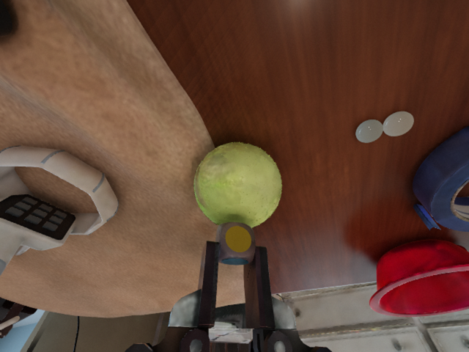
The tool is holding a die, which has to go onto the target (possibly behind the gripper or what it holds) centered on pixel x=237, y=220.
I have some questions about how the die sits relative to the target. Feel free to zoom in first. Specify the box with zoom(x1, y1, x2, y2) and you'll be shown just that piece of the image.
zoom(190, 160, 290, 260)
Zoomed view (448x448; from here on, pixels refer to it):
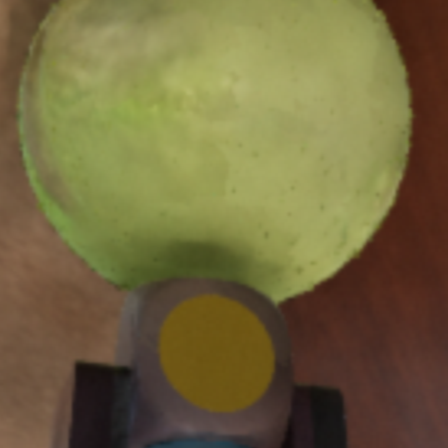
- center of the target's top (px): [210, 270]
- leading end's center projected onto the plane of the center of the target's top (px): [198, 258]
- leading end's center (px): [197, 302]
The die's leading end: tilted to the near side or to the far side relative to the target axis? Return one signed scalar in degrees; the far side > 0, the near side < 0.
-15
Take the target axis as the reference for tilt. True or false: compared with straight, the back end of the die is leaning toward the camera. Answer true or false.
false
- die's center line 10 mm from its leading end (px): [195, 376]
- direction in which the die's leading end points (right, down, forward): [0.02, -0.82, 0.57]
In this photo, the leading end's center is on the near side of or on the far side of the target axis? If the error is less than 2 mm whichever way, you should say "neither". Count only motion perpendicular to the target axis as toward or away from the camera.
near side
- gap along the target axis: 7.5 mm
